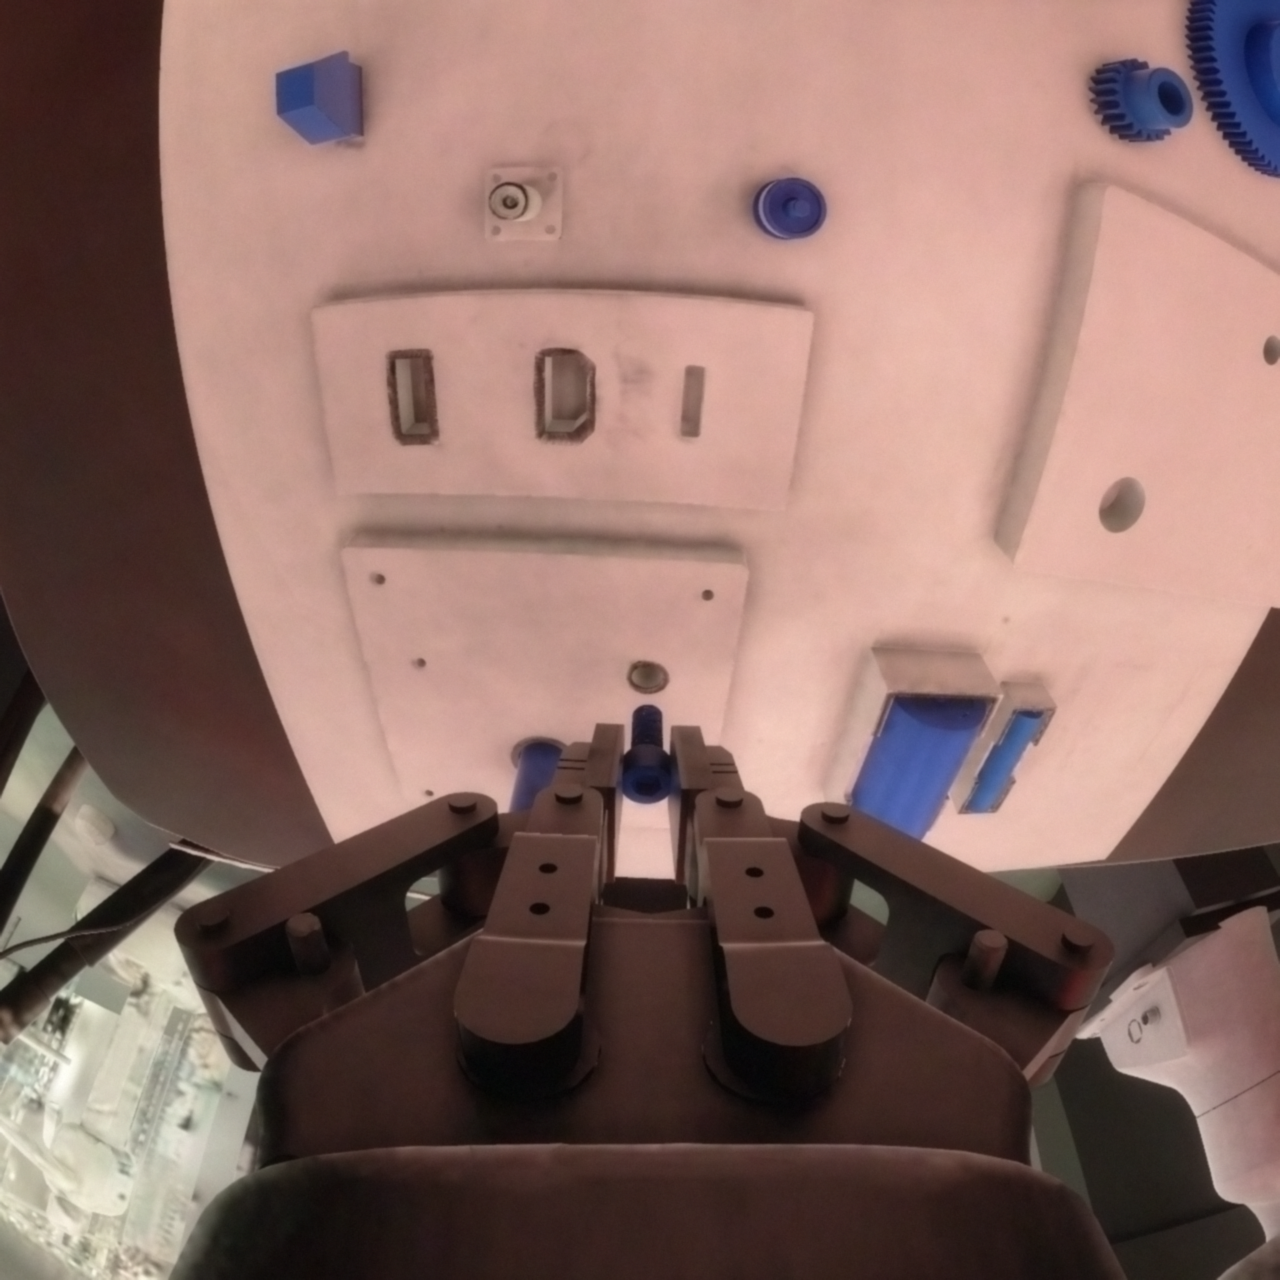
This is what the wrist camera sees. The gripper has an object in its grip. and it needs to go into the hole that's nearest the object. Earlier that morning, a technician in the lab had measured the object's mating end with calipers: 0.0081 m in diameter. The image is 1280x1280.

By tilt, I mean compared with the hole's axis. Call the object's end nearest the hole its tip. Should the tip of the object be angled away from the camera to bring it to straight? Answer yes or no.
no
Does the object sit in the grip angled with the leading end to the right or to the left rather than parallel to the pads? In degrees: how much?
0°
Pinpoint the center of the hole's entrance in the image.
[647, 677]
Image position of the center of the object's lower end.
[647, 715]
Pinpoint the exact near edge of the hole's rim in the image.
[647, 665]
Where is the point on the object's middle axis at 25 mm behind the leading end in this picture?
[646, 777]
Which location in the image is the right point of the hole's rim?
[662, 678]
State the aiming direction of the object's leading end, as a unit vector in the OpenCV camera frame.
[0.02, -0.49, 0.87]
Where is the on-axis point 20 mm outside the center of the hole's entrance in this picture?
[645, 725]
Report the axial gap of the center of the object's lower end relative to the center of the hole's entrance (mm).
16 mm
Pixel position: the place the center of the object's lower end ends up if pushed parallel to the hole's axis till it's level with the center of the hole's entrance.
[648, 678]
